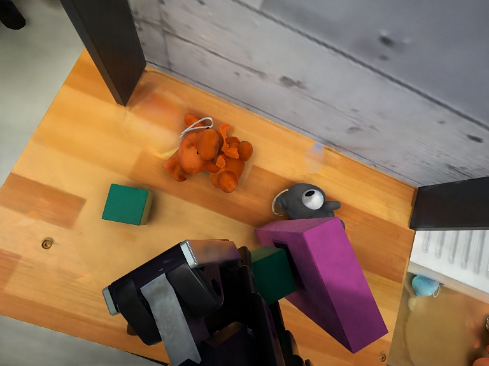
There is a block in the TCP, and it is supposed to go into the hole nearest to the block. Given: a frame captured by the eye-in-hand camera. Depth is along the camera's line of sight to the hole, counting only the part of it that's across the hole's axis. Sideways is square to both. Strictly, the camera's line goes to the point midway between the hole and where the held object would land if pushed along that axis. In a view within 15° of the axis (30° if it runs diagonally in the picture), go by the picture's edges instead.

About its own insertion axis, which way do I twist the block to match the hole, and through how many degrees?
Counterclockwise, through 5 degrees.
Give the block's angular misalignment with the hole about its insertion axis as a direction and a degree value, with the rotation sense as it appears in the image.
clockwise 5 deg
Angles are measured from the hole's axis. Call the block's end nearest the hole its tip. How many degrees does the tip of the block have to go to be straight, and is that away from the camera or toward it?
12°, toward the camera
